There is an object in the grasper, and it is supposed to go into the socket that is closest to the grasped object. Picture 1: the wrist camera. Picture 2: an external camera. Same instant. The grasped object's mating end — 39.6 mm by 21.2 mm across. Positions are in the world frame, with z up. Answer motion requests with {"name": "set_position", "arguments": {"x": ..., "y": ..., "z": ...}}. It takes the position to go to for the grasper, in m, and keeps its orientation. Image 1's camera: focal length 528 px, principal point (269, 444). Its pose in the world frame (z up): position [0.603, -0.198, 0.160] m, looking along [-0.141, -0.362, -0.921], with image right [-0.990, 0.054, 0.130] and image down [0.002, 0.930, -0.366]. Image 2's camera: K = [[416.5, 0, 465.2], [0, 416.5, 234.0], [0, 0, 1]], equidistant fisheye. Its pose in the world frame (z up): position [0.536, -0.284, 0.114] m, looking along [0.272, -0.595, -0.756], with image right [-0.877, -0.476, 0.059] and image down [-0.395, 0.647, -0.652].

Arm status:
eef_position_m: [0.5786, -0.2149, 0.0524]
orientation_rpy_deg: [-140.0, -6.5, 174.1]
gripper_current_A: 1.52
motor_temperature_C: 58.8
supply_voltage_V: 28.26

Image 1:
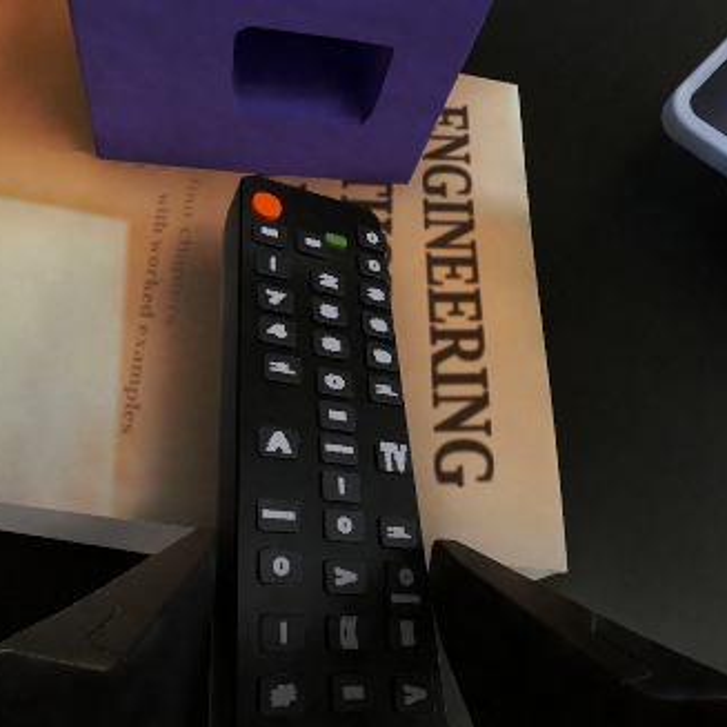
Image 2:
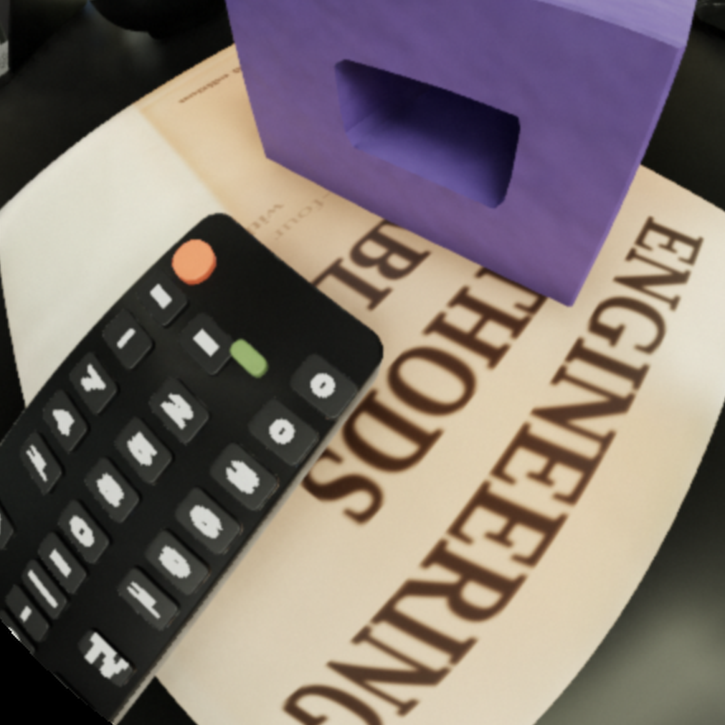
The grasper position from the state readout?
[0.5786, -0.2149, 0.0524]
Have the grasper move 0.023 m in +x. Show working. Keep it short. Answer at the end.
Now at [0.5786, -0.2149, 0.0524]
Move by [0.0230, 0.0000, 0.0000]
x: 0.5786 + 0.0230 = 0.6016
y: -0.2149 + 0.0000 = -0.2149
z: 0.0524 + 0.0000 = 0.0524
Final answer: {"name": "set_position", "arguments": {"x": 0.6016, "y": -0.2149, "z": 0.0524}}
